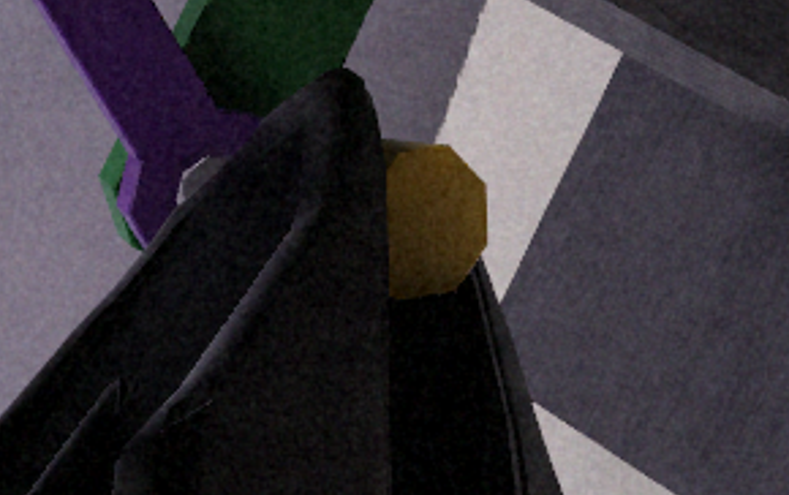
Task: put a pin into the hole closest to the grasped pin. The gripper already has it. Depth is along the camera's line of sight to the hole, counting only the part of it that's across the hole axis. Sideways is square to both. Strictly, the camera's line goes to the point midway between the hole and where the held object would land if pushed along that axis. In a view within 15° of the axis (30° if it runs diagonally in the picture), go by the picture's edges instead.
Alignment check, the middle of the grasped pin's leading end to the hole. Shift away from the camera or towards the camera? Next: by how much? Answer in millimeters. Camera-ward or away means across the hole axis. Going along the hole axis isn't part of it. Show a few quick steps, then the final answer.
Leading end at (192, 186), hole at (216, 195)
Gap along the axis ≈ 4.0 mm
Pushed straight in, it lands at (182, 180)
Its miss has a component of 37.2 px towards the camera
Scale that way ≈ 9.04 px/mm
Offset = 37.2 / 9.04 = 4.1 mm
So: away, 4.1 mm
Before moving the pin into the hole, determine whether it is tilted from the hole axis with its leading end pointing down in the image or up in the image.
down
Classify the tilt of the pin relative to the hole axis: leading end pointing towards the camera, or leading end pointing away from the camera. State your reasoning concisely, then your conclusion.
Leading end at (192, 186)
30 mm back along its center line: (348, 210)
If it were straight, that would be at (276, 237)
The difference has a component of 51.4 px away from the camera
At about 10.25 px/mm, that's 51.4 / 10.25 = 5.0 mm
Its rear end leans asin(5.0 / 30) = 10° that way, so its leading end points towards the camera
So: towards
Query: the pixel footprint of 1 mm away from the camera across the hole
9.0
